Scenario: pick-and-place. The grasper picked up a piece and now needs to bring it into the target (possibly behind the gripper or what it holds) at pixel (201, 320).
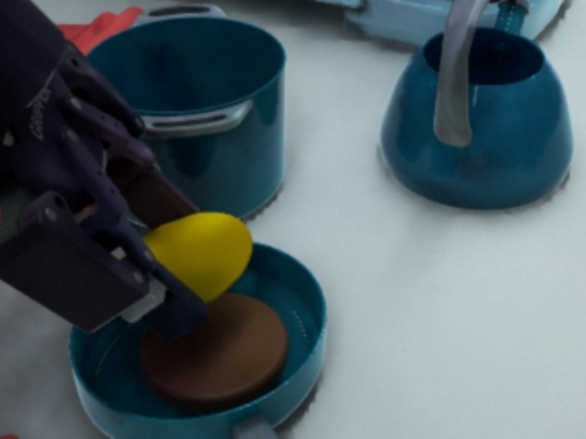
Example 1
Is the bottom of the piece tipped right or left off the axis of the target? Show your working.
Bottom at [182, 265]
10 mm back along its center line: [174, 249]
If it were straight, that would be at [180, 248]
The difference has a component of 5.9 px left
At about 2.29 px/mm, that's 5.9 / 2.29 = 2.6 mm
Its top leans asin(2.6 / 10) = 15° that way, so its bottom points right
Answer: Right

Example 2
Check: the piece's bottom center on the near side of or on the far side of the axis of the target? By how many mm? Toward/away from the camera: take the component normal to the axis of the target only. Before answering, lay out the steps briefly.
Bottom at [182, 265], target at [201, 320]
Gap along the axis ≈ 18.4 mm
Pushed straight in, it lands at [185, 295]
Its miss has a component of 27.4 px to the far side
Scale that way ≈ 1.51 px/mm
Offset = 27.4 / 1.51 = 18.1 mm
Answer: Far side, 18.1 mm
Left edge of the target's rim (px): [72, 343]
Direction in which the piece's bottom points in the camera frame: [0.20, 0.83, 0.52]
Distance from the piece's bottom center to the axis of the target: 19.1 mm
